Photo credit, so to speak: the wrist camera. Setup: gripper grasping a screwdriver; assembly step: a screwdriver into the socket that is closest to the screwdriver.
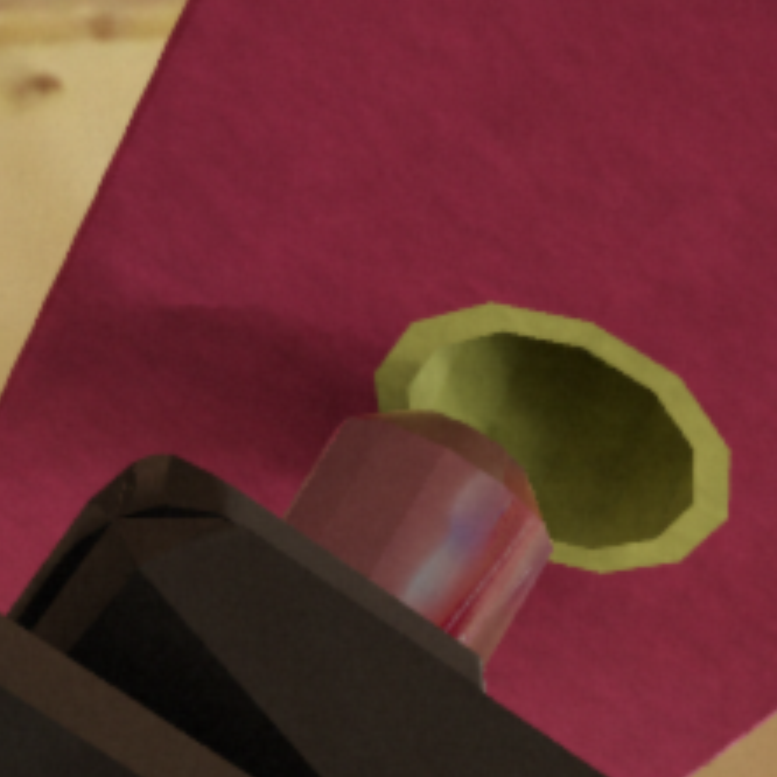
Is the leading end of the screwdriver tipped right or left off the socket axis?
Right
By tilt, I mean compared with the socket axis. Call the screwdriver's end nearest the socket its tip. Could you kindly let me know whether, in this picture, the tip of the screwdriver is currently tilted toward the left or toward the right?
The tip is tilted toward the right.
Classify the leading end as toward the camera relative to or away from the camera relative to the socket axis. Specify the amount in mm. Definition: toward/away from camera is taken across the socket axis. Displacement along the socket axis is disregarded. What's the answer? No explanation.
Toward, 0.4 mm
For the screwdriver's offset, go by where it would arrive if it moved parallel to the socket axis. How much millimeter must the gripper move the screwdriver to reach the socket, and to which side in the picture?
6.0 mm to the right
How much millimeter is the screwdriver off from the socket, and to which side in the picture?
6.0 mm to the left
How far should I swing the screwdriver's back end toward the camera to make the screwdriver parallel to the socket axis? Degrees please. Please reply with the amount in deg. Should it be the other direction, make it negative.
19.8
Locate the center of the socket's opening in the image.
(549, 445)
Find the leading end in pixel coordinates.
(467, 450)
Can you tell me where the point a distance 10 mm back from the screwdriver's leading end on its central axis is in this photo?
(407, 549)
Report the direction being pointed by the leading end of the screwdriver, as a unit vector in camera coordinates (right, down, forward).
[0.51, -0.85, 0.15]
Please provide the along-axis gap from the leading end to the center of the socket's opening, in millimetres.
4.5 mm
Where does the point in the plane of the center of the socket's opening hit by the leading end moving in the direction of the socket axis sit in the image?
(486, 412)
